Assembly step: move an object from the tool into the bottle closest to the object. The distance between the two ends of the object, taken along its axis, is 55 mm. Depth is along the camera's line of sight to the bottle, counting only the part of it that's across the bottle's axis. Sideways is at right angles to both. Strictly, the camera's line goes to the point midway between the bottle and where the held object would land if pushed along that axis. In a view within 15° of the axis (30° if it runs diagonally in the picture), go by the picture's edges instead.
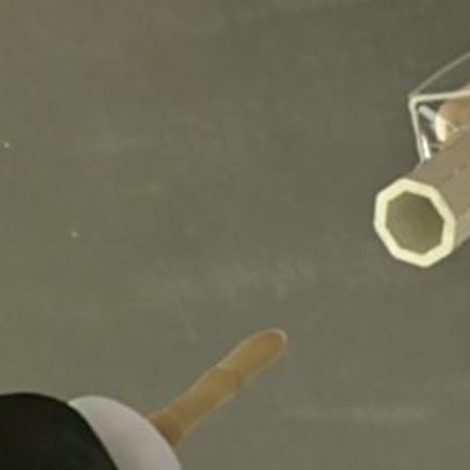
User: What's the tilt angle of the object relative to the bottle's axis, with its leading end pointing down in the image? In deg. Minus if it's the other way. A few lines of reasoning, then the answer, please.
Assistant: Leading end at (276, 336)
20 mm back along its center line: (166, 429)
If it were straight, that would be at (163, 426)
The difference has a component of 4.0 px down in the image
At about 10.57 px/mm, that's 4.0 / 10.57 = 0.4 mm
Its rear end leans asin(0.4 / 20) = 1° that way, so its leading end points up in the image
Answer: -1
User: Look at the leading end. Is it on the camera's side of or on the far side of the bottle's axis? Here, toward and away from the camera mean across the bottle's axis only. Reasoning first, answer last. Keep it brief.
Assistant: Leading end at (276, 336), bottle at (414, 223)
Gap along the axis ≈ 26.1 mm
Pushed straight in, it lands at (392, 244)
Its miss has a component of 30.5 px away from the camera
Scale that way ≈ 6.76 px/mm
Offset = 30.5 / 6.76 = 4.5 mm
Answer: Far side
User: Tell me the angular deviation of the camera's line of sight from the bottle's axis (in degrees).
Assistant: 35 degrees
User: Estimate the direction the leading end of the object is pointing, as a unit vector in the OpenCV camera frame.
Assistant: [0.50, -0.46, 0.74]
